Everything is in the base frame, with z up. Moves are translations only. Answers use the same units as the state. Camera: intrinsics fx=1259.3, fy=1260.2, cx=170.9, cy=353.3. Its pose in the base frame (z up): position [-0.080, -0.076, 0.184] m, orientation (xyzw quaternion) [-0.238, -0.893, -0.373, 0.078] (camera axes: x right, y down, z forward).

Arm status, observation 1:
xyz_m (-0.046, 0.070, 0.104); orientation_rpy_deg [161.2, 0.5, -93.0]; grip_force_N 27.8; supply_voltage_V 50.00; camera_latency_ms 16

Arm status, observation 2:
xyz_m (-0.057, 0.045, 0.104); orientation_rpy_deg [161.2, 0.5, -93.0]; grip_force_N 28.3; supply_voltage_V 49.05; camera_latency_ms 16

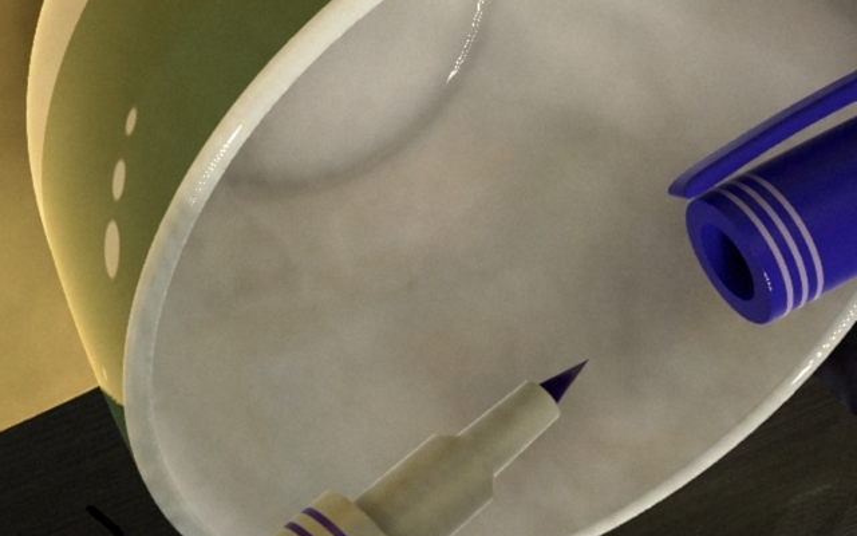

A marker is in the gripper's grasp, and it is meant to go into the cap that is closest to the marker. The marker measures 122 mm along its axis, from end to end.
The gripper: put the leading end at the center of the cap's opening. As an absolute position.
(-0.080, 0.050, 0.097)
